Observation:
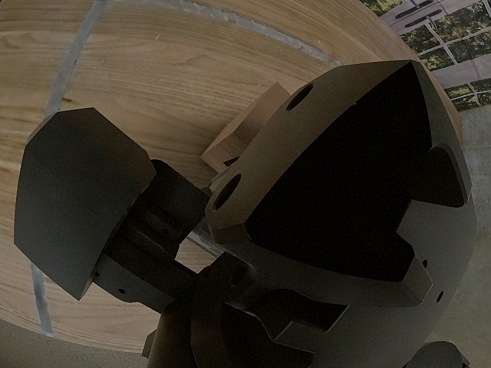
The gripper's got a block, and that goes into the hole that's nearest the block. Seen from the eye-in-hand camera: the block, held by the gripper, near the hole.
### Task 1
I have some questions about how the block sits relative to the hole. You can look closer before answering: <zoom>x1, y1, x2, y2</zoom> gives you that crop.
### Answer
<zoom>170, 120, 350, 300</zoom>
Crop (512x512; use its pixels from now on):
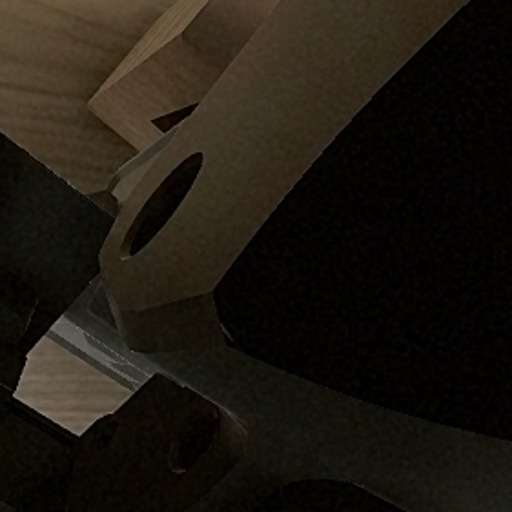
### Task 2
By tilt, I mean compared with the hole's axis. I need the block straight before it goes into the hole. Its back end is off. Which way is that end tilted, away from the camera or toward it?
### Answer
Toward the camera.
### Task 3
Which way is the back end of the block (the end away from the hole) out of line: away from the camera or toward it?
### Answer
Toward it
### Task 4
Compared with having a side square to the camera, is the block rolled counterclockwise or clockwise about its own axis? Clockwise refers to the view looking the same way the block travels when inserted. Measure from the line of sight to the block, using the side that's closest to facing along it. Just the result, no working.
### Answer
Clockwise
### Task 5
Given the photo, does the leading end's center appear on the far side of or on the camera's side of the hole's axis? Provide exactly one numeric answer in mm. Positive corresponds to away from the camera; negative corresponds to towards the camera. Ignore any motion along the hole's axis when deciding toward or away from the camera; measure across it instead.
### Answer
-0.5
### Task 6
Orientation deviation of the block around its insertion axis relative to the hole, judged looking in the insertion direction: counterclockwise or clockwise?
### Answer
counterclockwise
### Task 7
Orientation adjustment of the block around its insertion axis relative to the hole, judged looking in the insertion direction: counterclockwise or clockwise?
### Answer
clockwise
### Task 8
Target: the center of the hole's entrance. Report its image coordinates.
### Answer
[249, 175]
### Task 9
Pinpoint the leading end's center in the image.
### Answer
[229, 202]
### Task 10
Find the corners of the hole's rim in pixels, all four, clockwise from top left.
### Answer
[149, 120], [209, 98], [371, 241], [276, 227]
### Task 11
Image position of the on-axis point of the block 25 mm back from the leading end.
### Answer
[185, 277]
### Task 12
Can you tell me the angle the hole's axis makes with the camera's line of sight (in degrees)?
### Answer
75°
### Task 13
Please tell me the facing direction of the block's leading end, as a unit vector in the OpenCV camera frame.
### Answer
[0.47, -0.77, 0.44]
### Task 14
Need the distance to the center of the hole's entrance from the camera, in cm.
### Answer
17.7 cm
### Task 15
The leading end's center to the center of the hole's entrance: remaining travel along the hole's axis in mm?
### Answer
10.0 mm
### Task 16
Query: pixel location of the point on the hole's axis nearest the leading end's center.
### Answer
[229, 203]
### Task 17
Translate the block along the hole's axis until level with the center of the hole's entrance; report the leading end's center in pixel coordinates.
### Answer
[249, 174]
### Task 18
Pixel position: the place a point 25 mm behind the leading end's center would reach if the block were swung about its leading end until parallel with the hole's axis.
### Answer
[175, 276]
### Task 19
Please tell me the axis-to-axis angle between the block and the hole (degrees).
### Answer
14°
